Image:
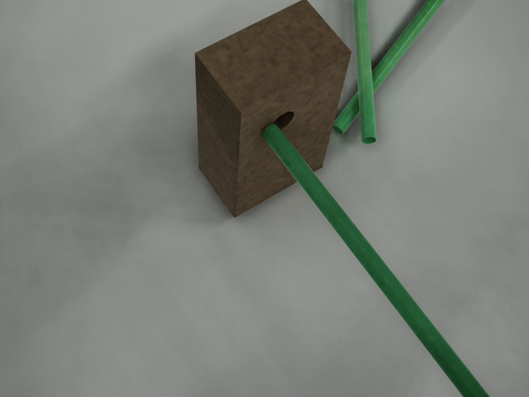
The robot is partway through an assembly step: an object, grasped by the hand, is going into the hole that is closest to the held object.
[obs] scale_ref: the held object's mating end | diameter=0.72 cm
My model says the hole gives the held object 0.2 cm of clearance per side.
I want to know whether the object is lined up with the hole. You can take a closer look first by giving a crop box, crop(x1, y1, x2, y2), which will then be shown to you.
crop(210, 100, 310, 200)
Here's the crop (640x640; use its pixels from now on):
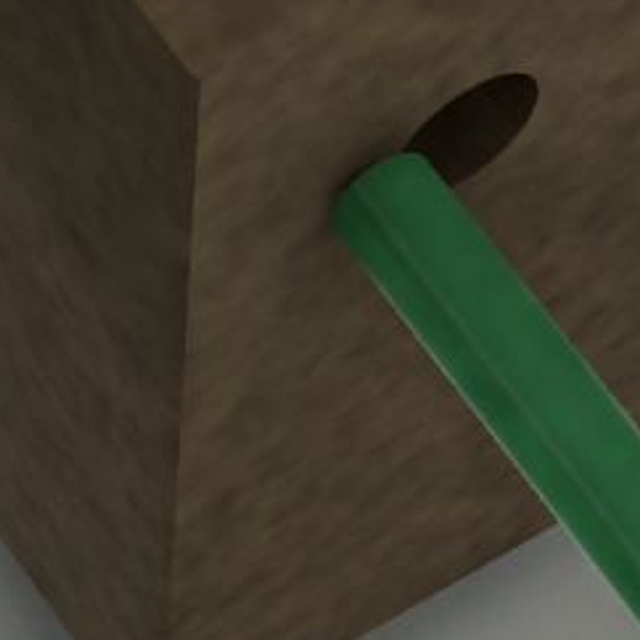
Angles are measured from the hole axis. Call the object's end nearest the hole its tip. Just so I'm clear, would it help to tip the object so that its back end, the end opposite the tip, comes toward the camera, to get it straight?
No
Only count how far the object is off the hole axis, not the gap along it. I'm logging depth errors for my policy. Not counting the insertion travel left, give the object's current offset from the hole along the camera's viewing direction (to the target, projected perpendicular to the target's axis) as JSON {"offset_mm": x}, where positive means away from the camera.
{"offset_mm": -3}
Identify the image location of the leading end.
(379, 194)
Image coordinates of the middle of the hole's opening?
(465, 136)
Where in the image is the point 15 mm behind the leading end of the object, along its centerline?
(513, 365)
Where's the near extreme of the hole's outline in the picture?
(443, 106)
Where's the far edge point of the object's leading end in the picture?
(396, 214)
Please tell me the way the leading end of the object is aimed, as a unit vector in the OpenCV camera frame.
[-0.55, -0.74, 0.40]
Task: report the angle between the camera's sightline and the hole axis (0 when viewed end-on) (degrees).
66
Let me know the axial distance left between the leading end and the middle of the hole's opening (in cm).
0.1
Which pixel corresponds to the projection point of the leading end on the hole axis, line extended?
(474, 147)
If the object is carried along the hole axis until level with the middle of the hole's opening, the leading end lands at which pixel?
(371, 183)
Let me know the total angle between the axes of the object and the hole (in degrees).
3
